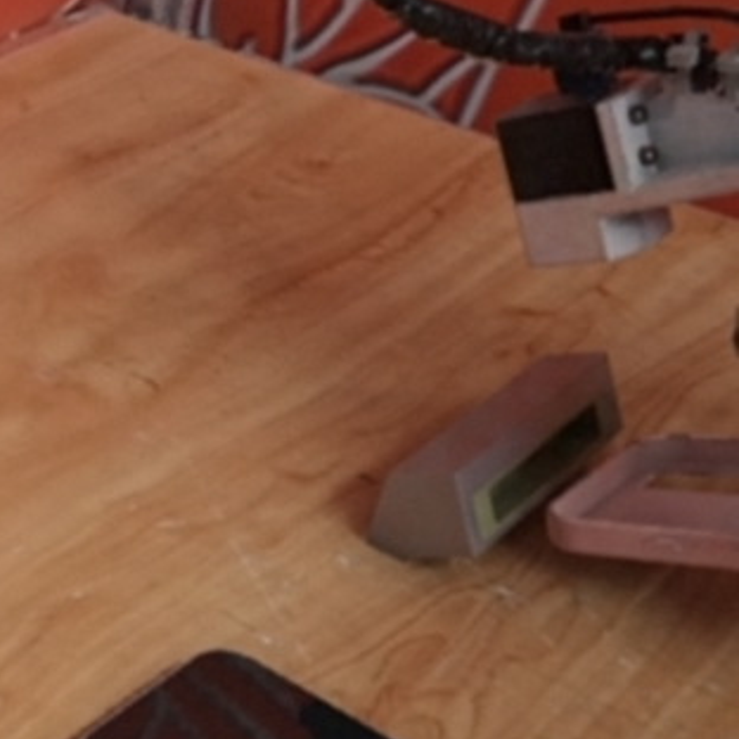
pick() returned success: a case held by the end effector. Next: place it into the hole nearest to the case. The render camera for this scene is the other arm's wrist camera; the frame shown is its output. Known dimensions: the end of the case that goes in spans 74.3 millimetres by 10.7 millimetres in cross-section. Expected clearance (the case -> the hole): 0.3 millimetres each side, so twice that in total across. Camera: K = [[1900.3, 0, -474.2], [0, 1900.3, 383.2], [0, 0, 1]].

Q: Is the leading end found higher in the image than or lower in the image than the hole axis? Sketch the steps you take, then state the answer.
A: Leading end at (588, 488), hole at (547, 461)
Gap along the axis ≈ 9.3 mm
Pushed straight in, it lands at (556, 488)
Its miss has a component of 27.8 px toward the bottom of the picture
Scale that way ≈ 3.32 px/mm
Offset = 27.8 / 3.32 = 8.4 mm
=> lower
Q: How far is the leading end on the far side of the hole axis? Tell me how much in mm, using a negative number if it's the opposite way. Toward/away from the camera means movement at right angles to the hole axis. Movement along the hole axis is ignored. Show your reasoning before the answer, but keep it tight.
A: Leading end at (588, 488), hole at (547, 461)
Gap along the axis ≈ 9.3 mm
Pushed straight in, it lands at (556, 488)
Its miss has a component of 8.1 px to the far side
Scale that way ≈ 1.56 px/mm
Offset = 8.1 / 1.56 = 5.2 mm
=> 5.2
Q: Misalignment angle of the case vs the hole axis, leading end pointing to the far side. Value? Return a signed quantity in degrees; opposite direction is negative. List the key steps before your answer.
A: If it were straight, the case would be seen about 66° from end-on
It's seen about 67° from end-on
Its rear end leans 67 - 66 = 1° to the far side, so its leading end points to the near side
=> -1
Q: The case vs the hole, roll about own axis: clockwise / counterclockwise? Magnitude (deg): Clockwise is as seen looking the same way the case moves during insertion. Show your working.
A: Across its leading end, its midline runs from (587, 471) to (590, 504)
Matched to the hole, that would run from (586, 471) to (590, 504)
So it's rolled about 1° clockwise
=> 1 degree clockwise
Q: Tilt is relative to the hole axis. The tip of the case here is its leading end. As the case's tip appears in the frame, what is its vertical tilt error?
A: Tip tilted up
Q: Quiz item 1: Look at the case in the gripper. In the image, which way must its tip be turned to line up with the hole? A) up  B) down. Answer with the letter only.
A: B
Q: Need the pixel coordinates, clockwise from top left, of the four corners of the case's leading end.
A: (540, 507), (630, 438), (634, 470), (544, 541)
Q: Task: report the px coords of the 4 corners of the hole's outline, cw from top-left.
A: (487, 489), (594, 400), (602, 435), (496, 525)
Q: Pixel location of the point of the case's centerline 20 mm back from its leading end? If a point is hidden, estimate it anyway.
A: (661, 494)
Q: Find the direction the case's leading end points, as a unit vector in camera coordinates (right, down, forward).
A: [-0.61, -0.04, 0.79]
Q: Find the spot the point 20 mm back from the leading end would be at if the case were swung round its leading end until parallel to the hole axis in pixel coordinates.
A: (661, 487)
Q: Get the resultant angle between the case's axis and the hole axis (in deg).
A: 5
